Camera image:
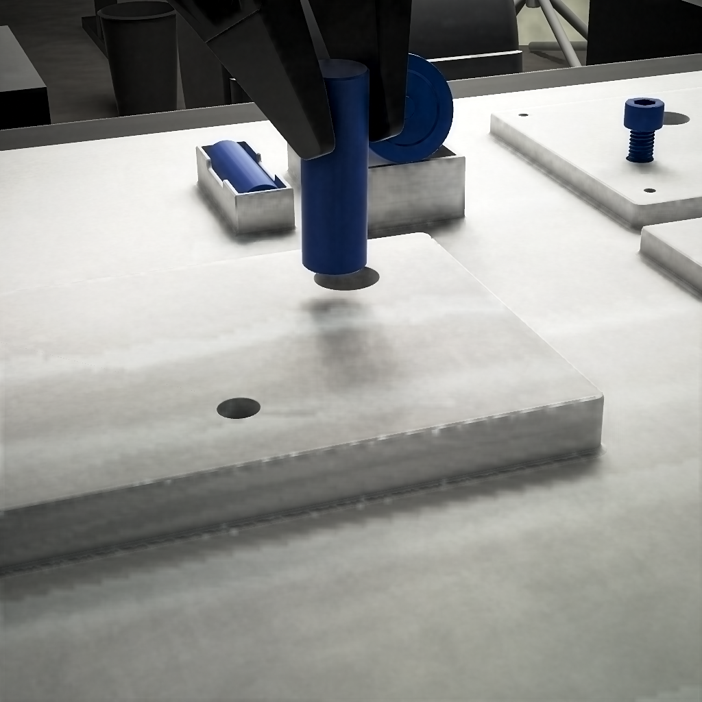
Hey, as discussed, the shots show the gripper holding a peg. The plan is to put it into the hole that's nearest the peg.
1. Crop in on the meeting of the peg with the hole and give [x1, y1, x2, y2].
[40, 0, 470, 430]
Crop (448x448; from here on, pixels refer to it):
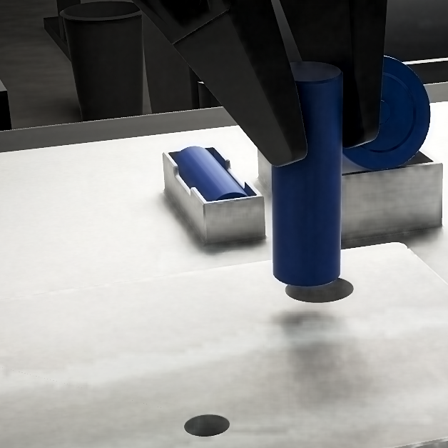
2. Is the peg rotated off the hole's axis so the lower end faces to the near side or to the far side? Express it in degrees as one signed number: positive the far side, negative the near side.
2
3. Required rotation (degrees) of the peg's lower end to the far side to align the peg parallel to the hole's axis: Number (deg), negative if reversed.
-2
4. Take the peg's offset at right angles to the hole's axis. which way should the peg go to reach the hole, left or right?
right
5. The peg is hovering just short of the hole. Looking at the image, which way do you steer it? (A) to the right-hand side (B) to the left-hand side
A
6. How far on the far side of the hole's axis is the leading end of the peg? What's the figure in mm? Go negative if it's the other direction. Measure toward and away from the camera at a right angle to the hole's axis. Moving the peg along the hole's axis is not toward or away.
-11
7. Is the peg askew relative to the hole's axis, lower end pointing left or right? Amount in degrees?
1° left
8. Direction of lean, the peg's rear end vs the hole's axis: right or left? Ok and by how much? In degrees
1° right
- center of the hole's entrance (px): x=319, y=288
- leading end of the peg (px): x=306, y=273
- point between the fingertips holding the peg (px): x=328, y=153
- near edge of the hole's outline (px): x=319, y=302
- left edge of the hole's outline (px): x=285, y=289
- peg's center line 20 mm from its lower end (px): x=306, y=194
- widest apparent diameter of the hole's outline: 68 px
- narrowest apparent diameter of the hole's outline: 26 px
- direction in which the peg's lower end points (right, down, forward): [-0.01, 0.88, 0.48]
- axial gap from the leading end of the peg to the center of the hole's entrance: 9 mm
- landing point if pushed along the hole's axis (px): x=307, y=306
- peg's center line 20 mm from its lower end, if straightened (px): x=304, y=193
